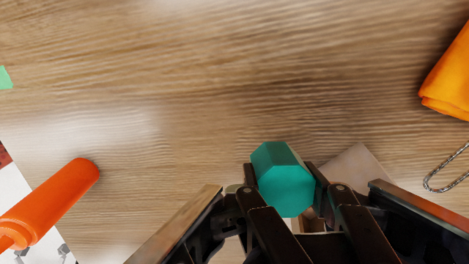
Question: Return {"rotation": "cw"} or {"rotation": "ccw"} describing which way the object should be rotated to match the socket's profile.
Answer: {"rotation": "cw"}
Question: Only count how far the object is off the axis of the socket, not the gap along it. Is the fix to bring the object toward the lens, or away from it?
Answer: Toward the lens, 2 mm.
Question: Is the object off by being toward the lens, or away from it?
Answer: Away from the lens, 2 mm.
